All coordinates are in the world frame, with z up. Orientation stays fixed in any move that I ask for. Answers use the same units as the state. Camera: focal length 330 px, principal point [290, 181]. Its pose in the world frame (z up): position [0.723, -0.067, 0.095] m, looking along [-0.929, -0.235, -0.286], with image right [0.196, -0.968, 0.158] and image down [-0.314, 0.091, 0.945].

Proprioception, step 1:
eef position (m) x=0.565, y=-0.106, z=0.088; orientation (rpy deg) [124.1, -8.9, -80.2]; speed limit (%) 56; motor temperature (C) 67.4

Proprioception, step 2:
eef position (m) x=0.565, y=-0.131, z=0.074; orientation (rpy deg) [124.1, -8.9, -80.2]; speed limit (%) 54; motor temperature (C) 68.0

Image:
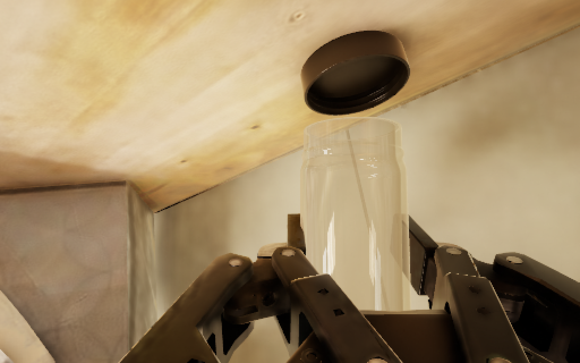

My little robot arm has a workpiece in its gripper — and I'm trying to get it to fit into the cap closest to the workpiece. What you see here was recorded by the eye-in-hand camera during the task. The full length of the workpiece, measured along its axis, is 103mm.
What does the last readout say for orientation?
[124.1, -8.9, -80.2]

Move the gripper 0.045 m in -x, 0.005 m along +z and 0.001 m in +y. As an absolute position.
x=0.520, y=-0.130, z=0.079

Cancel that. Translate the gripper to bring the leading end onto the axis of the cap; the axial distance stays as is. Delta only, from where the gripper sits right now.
x=0.003, y=-0.006, z=0.000
